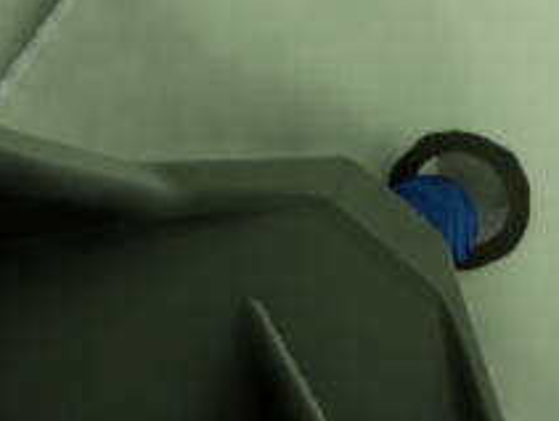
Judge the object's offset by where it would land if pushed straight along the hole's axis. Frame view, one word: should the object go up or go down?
up
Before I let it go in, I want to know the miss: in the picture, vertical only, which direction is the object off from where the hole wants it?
Down
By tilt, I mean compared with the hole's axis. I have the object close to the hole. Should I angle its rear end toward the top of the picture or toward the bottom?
Bottom
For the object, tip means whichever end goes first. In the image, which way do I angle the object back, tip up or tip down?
Tip up
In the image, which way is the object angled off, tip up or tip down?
Tip down
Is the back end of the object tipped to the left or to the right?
left
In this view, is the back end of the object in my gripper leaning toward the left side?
Yes
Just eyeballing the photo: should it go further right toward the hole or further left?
It should go further right.
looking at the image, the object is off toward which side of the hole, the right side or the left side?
the left side
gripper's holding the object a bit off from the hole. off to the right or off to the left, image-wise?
to the left
